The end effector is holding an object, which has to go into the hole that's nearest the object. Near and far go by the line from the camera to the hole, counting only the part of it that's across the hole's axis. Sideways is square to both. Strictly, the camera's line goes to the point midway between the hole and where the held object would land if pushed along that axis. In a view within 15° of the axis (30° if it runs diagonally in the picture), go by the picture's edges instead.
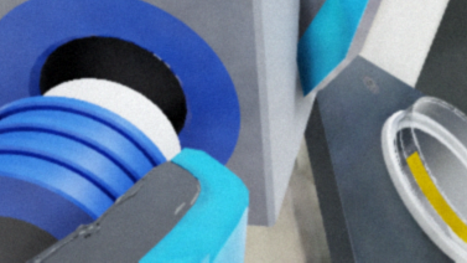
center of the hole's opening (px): (110, 102)
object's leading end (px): (107, 142)
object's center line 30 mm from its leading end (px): (38, 237)
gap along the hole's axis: 15 mm
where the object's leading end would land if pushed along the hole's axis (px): (132, 99)
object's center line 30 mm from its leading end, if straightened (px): (47, 245)
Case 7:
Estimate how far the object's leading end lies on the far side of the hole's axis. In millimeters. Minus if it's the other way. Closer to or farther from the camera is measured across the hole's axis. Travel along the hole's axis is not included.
-4
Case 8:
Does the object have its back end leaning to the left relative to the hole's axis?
yes
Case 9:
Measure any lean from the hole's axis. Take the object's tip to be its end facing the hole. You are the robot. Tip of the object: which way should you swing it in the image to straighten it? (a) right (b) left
b
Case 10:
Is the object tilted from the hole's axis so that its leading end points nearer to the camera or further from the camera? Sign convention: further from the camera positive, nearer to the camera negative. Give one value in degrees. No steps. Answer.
2
